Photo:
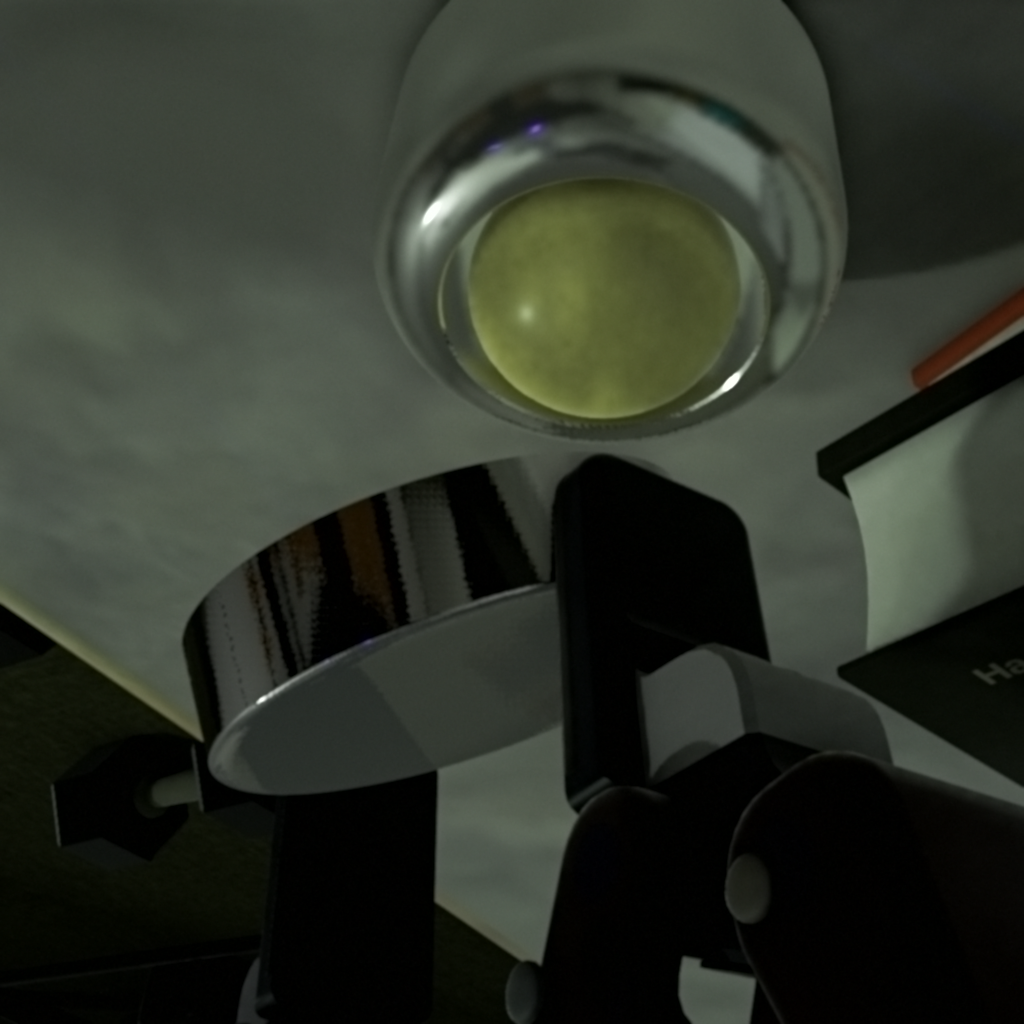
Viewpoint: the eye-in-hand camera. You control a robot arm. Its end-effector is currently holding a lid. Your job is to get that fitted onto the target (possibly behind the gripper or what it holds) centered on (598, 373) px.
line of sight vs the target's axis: 44°
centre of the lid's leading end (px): (442, 587)

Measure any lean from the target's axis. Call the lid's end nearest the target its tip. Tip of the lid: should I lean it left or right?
Right.
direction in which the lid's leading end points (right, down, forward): [-0.32, -0.87, 0.38]
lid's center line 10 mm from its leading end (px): (466, 662)
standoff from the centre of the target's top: 41.5 mm

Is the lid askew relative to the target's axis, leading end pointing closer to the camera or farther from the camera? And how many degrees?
14° closer

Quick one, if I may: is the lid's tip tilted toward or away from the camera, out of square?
Toward
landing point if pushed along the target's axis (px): (475, 354)

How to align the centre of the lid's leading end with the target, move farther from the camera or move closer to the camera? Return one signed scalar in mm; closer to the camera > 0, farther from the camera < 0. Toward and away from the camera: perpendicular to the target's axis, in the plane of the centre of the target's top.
-1.4
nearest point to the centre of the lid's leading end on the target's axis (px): (587, 608)
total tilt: 27°
